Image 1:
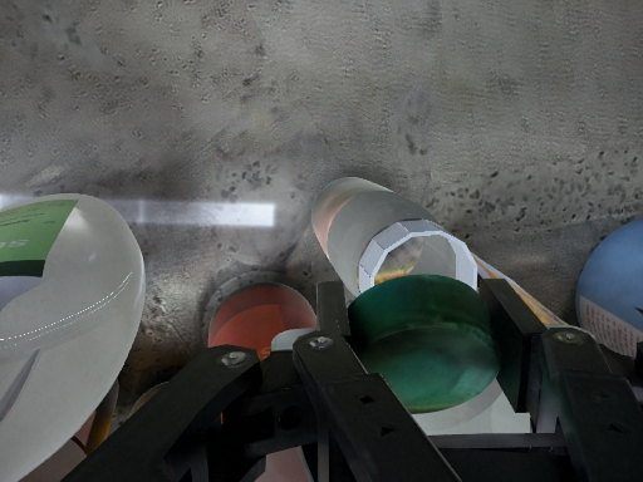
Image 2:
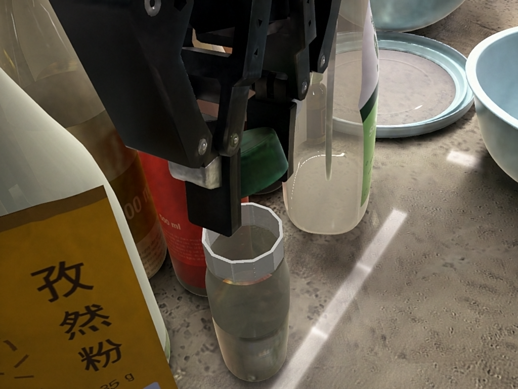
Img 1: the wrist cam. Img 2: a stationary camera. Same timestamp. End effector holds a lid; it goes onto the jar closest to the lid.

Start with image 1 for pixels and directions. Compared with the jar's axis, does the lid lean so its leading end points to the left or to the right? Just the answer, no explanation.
Right
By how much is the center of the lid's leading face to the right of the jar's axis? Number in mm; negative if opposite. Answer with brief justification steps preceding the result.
Leading end at (412, 323), jar at (424, 285)
Gap along the axis ≈ 18.9 mm
Pushed straight on, it lands at (392, 298)
Its miss has a component of 31.9 px to the left
Scale that way ≈ 3.02 px/mm
Offset = 31.9 / 3.02 = 10.6 mm
So: -10.6
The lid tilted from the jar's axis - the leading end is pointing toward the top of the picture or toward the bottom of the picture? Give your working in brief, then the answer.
Leading end at (412, 323)
10 mm back along its center line: (417, 351)
If it were straight, that would be at (425, 338)
The difference has a component of 14.5 px toward the bottom of the picture
At about 3.36 px/mm, that's 14.5 / 3.36 = 4.3 mm
Its tail end leans asin(4.3 / 10) = 25° that way, so its leading end points toward the top of the picture
So: Up
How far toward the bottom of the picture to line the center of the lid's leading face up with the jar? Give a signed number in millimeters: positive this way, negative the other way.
-3.6
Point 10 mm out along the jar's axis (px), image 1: (436, 297)
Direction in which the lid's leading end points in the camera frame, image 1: [-0.03, -0.67, 0.74]
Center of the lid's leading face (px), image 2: (244, 182)
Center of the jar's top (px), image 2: (242, 231)
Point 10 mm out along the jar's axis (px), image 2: (240, 215)
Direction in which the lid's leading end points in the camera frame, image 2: [0.36, 0.87, 0.35]
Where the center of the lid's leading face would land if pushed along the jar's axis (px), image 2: (247, 213)
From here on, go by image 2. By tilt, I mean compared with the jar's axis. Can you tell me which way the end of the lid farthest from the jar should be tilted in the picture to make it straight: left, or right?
Right
